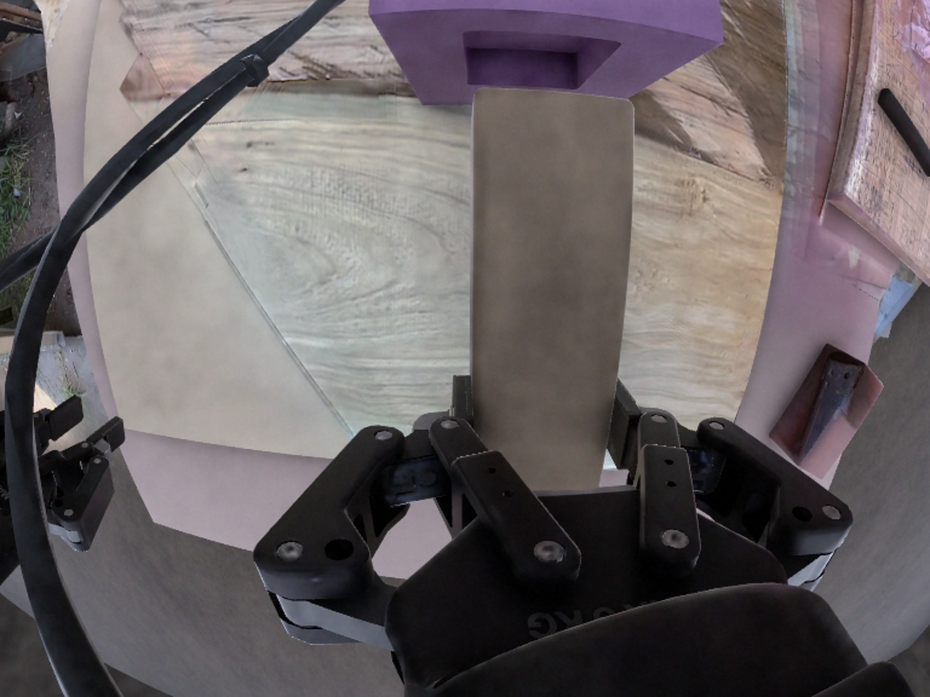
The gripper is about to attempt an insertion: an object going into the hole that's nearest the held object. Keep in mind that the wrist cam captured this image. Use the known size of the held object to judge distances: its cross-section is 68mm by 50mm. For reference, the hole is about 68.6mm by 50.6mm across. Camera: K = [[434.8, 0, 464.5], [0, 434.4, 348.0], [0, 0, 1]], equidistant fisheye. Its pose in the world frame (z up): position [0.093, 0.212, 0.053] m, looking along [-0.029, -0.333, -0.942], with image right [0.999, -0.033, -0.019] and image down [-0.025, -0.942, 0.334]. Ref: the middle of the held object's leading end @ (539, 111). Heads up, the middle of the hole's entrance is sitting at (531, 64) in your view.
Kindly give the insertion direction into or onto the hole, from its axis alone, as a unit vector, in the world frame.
[0.03, 1.00, 0.00]

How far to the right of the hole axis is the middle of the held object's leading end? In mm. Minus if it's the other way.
2.6

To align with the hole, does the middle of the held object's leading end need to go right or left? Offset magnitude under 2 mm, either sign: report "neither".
Left

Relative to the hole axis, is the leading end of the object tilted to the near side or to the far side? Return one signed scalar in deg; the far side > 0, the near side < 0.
0.6

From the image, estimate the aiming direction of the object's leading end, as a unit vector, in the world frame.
[0.03, 1.00, -0.01]

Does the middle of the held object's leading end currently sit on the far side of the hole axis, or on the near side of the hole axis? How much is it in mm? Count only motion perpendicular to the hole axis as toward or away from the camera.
Near side, 2.8 mm

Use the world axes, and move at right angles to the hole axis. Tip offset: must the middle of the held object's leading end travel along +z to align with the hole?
No

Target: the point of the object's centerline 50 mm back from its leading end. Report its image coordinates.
(537, 241)

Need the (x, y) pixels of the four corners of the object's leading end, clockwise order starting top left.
(475, 85), (634, 98), (580, 130), (471, 125)

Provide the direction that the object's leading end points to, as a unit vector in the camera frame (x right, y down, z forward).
[0.00, -0.95, -0.32]

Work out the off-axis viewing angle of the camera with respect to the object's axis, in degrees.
77.5 degrees

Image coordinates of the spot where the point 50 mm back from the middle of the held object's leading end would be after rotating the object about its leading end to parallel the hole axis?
(537, 241)

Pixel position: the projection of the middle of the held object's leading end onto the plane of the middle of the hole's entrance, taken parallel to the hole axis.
(538, 62)
